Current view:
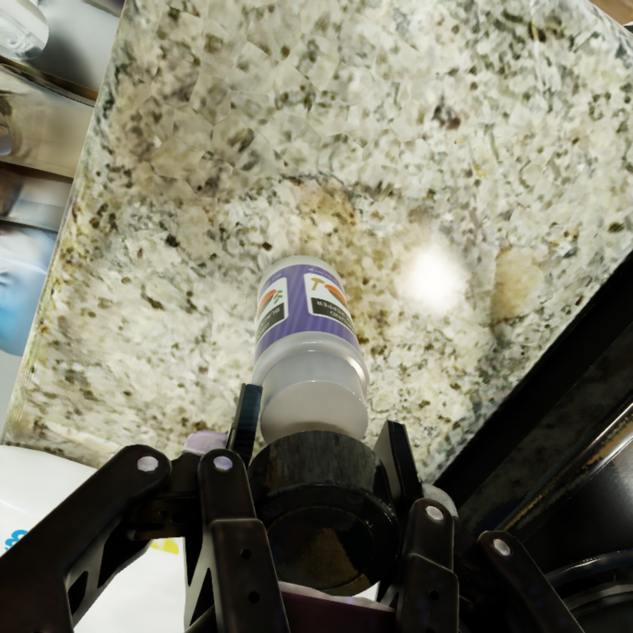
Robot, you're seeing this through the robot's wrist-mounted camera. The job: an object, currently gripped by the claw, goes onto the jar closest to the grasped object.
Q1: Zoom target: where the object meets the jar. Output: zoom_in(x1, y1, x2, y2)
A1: zoom_in(160, 290, 430, 560)
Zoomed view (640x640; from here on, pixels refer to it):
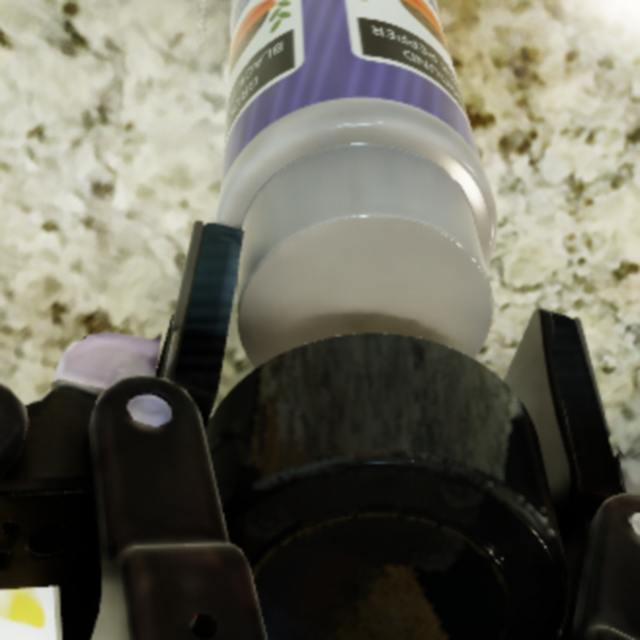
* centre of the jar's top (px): (366, 320)
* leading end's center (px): (369, 474)
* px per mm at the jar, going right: 6.6
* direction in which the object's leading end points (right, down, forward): [-0.03, -0.39, 0.92]
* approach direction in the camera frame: [-0.08, -0.48, 0.87]
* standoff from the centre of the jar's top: 27.1 mm
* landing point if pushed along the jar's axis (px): (356, 330)
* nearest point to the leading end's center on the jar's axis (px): (381, 463)
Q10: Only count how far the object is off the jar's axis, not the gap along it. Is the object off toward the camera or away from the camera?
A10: away from the camera
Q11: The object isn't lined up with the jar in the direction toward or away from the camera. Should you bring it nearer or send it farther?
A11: Nearer
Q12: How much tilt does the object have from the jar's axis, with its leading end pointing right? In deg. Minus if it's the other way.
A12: +2
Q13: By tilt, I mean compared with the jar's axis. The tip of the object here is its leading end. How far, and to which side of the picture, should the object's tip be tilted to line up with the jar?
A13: 2° to the left
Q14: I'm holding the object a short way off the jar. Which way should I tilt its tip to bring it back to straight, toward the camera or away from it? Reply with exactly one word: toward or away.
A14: toward
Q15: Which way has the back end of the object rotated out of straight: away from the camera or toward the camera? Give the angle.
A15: Toward the camera, 6°
